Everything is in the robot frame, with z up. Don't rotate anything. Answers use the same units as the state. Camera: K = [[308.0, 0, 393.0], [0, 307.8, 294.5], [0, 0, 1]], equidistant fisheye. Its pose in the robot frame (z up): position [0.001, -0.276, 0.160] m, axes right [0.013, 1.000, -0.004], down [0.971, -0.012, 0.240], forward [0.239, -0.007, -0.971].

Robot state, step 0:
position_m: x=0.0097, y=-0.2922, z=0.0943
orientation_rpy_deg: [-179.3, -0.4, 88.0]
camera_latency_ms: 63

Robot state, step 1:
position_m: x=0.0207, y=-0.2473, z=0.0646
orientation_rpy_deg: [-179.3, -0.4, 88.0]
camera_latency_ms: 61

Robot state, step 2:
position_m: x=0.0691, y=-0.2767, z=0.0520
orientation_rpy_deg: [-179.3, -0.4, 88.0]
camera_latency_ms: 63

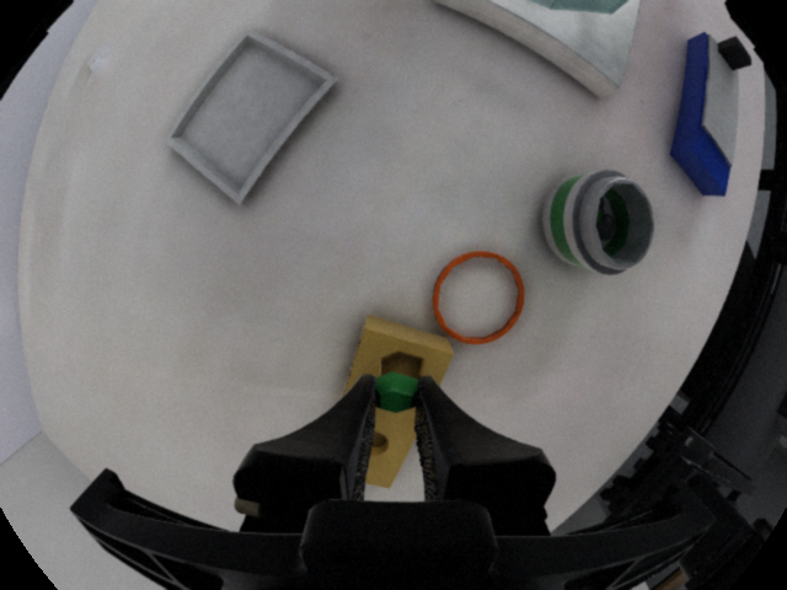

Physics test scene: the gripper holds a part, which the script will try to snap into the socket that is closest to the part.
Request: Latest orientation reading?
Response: [-179.3, -0.4, 88.0]

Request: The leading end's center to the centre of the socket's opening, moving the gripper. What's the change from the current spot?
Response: x=0.0058, y=0.0028, z=-0.0252

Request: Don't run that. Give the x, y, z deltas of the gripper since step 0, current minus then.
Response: x=0.0594, y=0.0155, z=-0.0423
